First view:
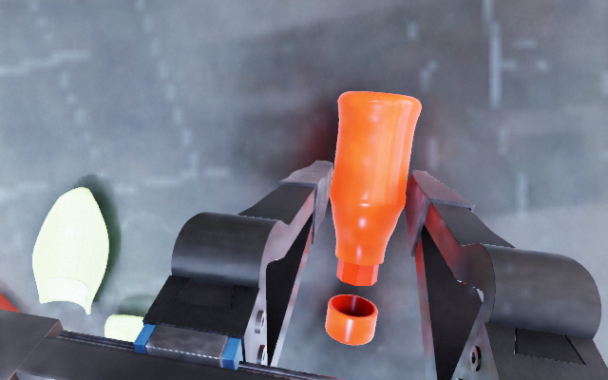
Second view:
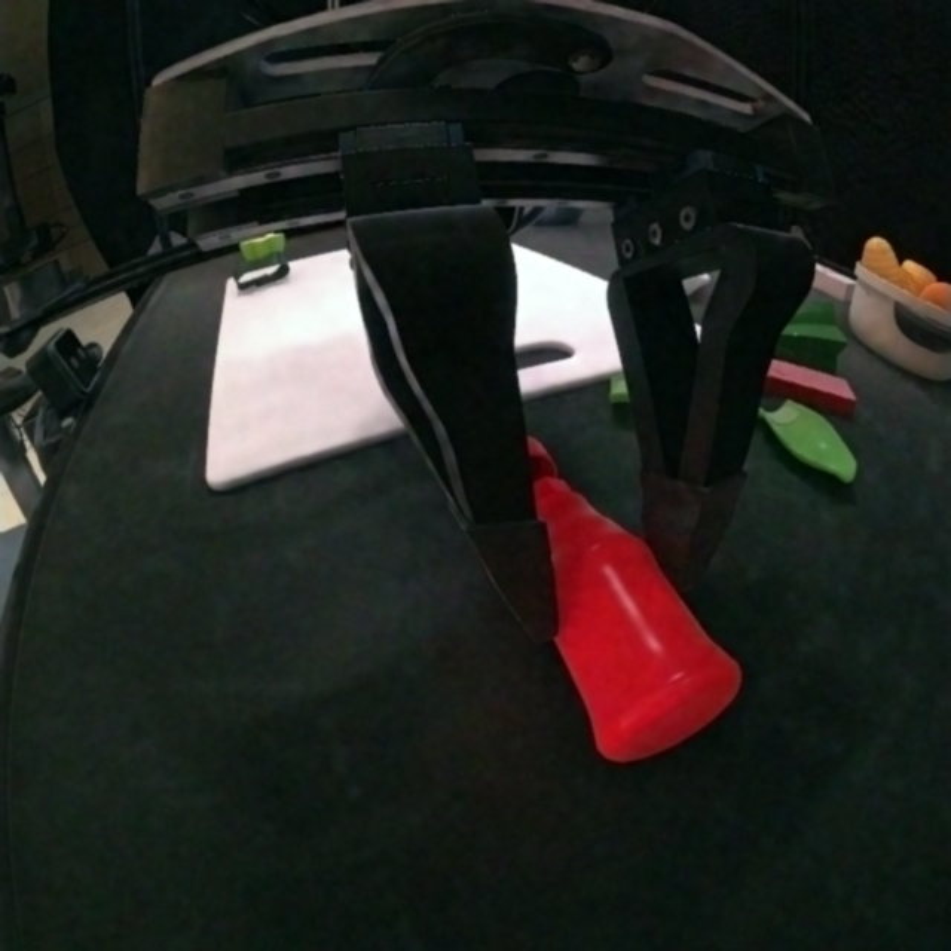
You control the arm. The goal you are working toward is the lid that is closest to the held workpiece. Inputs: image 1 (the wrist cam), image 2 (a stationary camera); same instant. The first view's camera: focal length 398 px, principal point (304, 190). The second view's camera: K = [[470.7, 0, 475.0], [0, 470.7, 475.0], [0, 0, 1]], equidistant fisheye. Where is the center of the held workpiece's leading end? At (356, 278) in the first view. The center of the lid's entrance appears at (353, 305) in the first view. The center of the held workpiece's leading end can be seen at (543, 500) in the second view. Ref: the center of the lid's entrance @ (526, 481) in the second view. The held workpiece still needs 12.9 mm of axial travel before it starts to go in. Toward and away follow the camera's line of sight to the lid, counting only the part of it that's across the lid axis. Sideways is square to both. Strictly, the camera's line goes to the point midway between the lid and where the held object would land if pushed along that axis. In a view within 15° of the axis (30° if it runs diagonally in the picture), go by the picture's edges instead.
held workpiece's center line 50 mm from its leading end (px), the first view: (372, 153)
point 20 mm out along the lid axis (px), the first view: (360, 260)
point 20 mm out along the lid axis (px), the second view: (550, 521)
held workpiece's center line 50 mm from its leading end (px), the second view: (629, 641)
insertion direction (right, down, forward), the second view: [-0.24, -0.52, 0.82]
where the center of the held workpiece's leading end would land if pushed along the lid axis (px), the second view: (528, 475)
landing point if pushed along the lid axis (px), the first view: (351, 307)
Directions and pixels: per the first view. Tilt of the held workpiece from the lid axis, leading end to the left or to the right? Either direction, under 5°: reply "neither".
neither
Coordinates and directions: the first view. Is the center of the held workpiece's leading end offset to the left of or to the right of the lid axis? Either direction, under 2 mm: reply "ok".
ok
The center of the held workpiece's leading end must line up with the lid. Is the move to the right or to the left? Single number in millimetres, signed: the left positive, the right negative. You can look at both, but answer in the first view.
-0.4
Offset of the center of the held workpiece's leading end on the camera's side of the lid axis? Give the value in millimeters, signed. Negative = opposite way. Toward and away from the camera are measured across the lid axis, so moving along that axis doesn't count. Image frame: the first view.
+2.1
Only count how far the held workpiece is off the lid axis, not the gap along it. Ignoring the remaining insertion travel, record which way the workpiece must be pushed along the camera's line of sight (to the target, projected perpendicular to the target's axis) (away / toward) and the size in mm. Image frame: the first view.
Away, 2.1 mm
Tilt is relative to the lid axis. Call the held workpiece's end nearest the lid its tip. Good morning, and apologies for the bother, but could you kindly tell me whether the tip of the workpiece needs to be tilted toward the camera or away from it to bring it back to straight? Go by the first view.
Away
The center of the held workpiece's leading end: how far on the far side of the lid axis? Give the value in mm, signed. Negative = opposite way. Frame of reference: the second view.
-1.7
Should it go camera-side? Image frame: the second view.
No.
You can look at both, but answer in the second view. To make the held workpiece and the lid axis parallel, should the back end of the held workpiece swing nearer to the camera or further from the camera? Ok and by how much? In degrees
nearer, 2°
